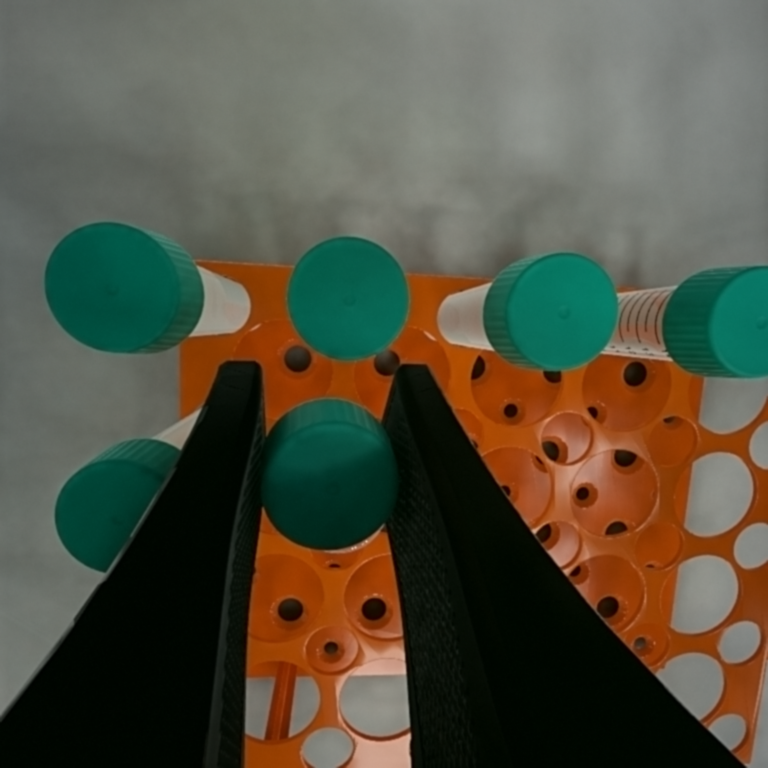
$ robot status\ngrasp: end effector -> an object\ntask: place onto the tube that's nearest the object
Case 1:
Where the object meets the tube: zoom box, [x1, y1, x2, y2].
[140, 380, 480, 720]
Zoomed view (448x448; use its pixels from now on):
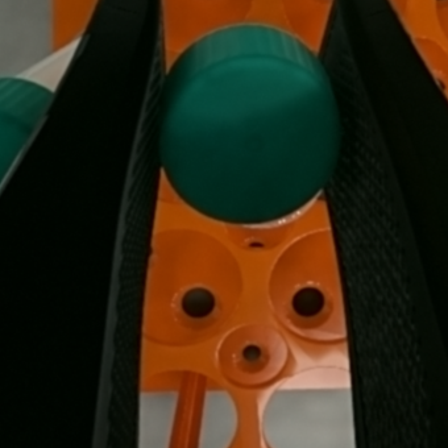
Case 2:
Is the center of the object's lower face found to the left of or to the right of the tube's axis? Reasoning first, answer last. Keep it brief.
Leading end at (247, 106), tube at (263, 168)
Gap along the axis ≈ 1.6 mm
Pushed straight on, it lands at (247, 102)
Its miss has a component of 19.2 px left
Scale that way ≈ 7.79 px/mm
Offset = 19.2 / 7.79 = 2.5 mm
Answer: Left
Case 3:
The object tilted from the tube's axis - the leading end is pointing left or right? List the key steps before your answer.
Leading end at (247, 106)
10 mm back along its center line: (252, 139)
If it were straight, that would be at (244, 132)
The difference has a component of 8.4 px right
At about 9.22 px/mm, that's 8.4 / 9.22 = 0.9 mm
Its back end leans asin(0.9 / 10) = 5° that way, so its leading end points left
Answer: Left
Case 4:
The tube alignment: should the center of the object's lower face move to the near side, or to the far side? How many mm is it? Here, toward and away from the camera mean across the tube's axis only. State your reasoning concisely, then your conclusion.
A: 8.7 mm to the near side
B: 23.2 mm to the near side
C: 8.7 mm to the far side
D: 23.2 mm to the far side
Leading end at (247, 106), tube at (263, 168)
Gap along the axis ≈ 1.6 mm
Pushed straight on, it lands at (247, 102)
Its miss has a component of 65.2 px to the near side
Scale that way ≈ 7.49 px/mm
Offset = 65.2 / 7.49 = 8.7 mm
Answer: C
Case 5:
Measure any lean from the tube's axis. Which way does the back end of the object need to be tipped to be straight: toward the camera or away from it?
The back end needs to be tipped toward the camera.
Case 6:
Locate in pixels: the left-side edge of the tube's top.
(198, 166)
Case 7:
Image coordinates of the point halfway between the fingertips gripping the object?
(245, 17)
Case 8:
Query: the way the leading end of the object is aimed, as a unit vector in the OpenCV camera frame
[-0.18, -0.20, 0.96]
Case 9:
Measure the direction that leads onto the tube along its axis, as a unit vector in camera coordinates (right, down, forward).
[-0.09, -0.12, 0.99]
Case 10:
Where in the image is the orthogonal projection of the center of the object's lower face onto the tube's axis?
(263, 173)
